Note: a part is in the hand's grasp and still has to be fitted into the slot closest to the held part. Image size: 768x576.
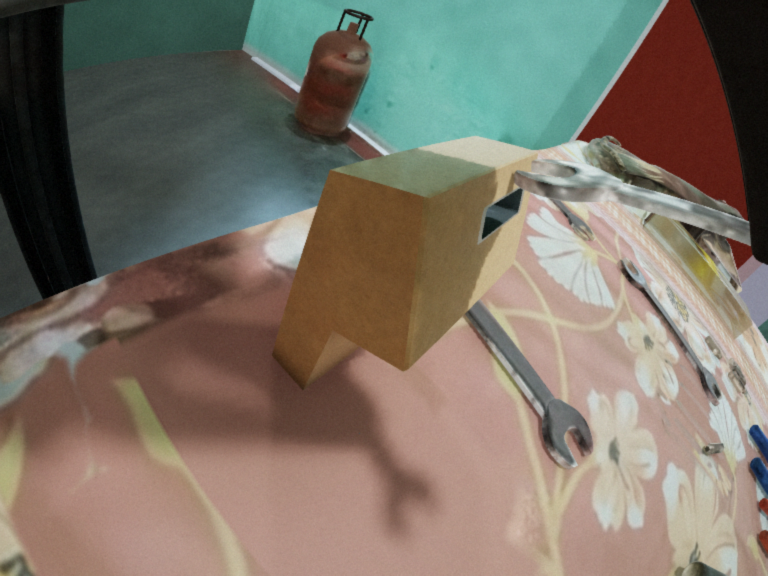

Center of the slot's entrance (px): x=504, y=210
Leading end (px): x=524, y=170
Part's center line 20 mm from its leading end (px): x=614, y=190
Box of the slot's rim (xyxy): [481, 186, 523, 240]
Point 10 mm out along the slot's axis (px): x=544, y=224
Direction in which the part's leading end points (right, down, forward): [-0.71, -0.32, 0.63]
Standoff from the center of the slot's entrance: 3.5 mm
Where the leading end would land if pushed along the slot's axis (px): x=508, y=165
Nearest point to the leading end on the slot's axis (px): x=518, y=215
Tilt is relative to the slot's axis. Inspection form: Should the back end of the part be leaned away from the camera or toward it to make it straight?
The back end should be leaned 9° away from the camera.
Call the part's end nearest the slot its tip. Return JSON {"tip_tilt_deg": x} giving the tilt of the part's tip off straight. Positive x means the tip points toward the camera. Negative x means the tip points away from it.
{"tip_tilt_deg": -9}
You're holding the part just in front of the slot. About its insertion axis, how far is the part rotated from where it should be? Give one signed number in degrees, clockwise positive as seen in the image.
-7°
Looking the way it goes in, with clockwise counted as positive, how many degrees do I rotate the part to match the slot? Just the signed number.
+7
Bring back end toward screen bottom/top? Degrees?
Toward screen bottom, 5°
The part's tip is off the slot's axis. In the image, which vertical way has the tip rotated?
Down
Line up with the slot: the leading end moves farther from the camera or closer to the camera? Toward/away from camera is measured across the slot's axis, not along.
Farther
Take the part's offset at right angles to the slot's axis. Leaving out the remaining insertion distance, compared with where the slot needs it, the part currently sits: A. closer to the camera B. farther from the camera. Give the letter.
A
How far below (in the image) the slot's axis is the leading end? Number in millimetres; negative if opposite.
-9.9
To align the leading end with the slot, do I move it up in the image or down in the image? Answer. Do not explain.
Down
